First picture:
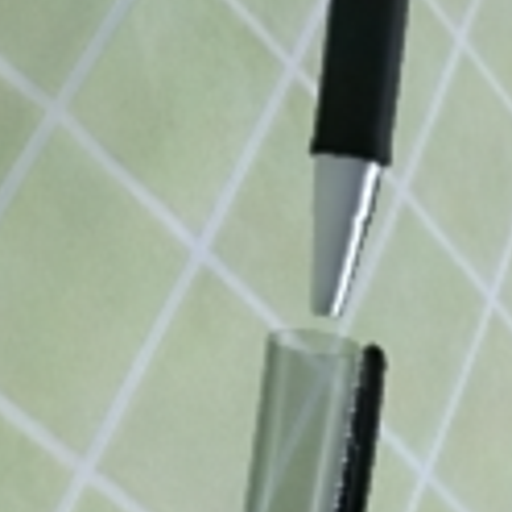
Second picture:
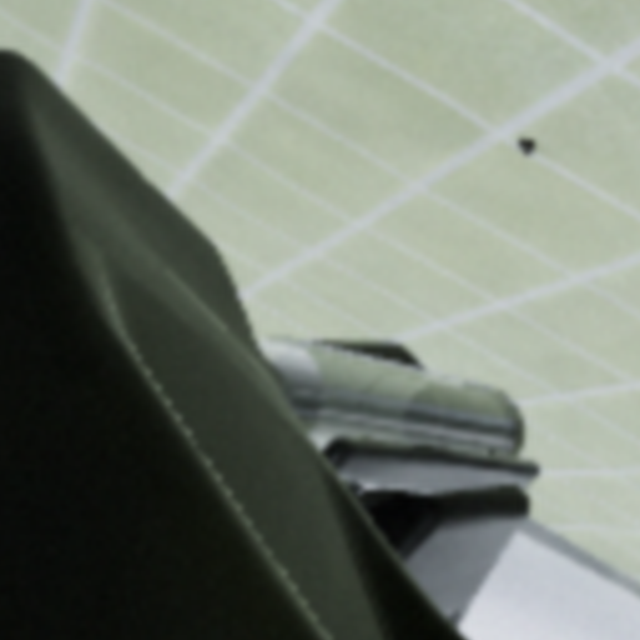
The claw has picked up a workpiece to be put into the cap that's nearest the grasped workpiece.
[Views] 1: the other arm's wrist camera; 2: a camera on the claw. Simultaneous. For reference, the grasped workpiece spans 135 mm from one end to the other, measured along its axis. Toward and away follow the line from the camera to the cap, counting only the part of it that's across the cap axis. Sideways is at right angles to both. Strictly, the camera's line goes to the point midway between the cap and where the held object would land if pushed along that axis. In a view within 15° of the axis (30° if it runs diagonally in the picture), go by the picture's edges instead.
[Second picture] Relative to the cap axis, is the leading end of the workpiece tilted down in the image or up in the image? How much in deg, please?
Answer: Down, 4 degrees
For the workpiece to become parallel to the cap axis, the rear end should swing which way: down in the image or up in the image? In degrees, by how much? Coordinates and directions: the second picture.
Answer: Down, 4 degrees
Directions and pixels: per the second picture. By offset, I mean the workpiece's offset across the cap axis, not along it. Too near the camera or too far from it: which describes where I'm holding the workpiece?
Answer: Too near the camera.
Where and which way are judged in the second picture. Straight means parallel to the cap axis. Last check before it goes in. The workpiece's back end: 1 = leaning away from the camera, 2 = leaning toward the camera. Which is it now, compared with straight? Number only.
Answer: 2
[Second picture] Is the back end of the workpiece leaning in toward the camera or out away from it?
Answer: toward
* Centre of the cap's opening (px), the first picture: (314, 341)
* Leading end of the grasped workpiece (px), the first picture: (325, 316)
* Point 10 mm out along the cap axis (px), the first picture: (327, 241)
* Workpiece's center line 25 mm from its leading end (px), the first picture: (361, 66)
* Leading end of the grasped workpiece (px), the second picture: (276, 394)
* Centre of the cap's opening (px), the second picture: (273, 395)
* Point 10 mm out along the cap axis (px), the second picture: (206, 383)
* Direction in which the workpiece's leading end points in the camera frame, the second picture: [0.35, 0.20, 0.92]
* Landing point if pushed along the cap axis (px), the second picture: (291, 396)
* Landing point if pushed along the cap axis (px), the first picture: (322, 339)
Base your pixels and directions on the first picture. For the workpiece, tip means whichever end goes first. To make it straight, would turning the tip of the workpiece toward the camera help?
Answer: No
